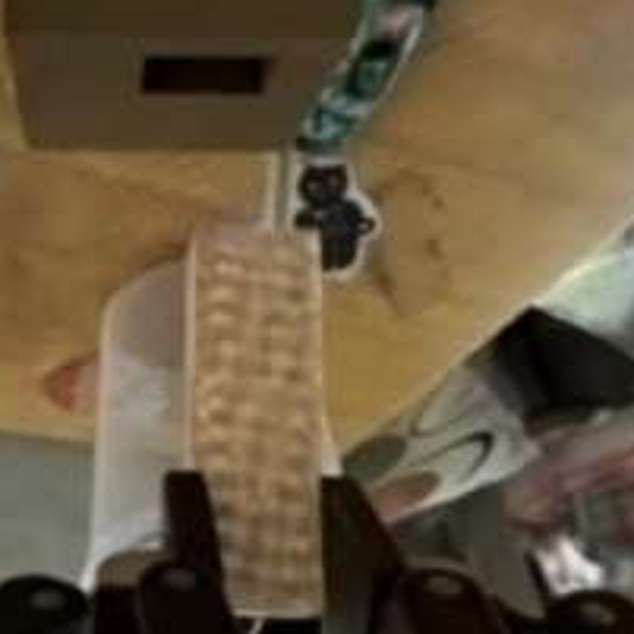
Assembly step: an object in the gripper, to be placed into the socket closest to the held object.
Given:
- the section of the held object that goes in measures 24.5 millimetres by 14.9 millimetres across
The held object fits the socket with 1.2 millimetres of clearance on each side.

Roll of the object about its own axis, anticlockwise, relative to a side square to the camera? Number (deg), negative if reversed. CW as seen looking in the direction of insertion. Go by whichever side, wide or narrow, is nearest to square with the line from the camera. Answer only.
-11
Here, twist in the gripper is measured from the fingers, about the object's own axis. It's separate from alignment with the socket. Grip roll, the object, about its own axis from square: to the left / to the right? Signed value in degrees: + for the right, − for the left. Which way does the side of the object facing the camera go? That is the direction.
1
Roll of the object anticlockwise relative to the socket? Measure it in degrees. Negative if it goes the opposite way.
-1
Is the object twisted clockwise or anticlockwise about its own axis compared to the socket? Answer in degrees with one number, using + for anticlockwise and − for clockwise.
-1
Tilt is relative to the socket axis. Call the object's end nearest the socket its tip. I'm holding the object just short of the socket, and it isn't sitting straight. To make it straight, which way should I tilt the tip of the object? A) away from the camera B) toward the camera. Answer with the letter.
B
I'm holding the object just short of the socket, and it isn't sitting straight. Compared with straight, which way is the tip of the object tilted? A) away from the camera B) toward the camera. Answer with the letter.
A
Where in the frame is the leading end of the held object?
(251, 241)
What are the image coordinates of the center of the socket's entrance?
(206, 76)
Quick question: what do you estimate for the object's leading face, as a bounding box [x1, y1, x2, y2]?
[186, 222, 320, 259]
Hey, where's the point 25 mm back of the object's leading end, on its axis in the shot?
(251, 358)
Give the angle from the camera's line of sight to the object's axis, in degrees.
65
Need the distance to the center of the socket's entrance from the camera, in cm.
20.4 cm
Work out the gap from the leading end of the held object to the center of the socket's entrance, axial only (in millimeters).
35.7
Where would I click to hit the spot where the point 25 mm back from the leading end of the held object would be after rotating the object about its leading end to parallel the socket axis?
(251, 363)
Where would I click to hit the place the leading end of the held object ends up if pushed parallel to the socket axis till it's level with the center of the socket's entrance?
(251, 71)
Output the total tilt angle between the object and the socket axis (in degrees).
10
